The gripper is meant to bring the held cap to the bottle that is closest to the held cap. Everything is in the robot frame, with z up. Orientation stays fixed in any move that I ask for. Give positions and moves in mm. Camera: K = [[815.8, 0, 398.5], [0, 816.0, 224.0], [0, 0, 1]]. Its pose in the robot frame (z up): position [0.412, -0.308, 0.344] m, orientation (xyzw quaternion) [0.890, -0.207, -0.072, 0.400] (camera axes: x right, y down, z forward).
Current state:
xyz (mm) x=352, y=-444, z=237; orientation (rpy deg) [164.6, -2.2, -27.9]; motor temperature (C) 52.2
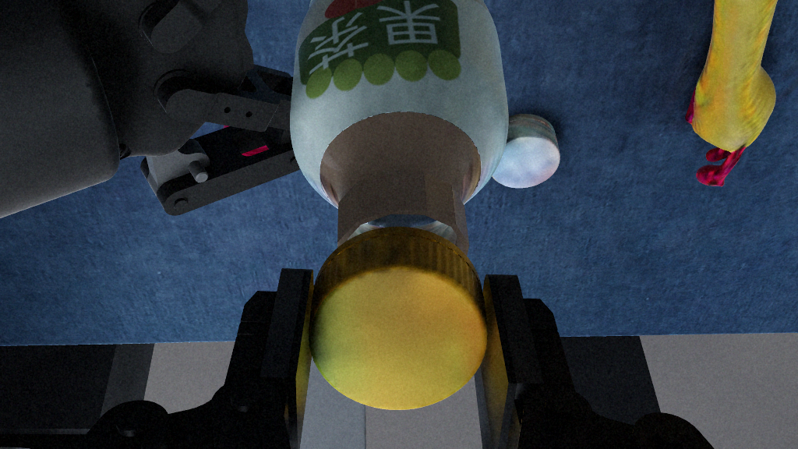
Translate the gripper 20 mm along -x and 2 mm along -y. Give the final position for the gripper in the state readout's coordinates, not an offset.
x=332, y=-446, z=237
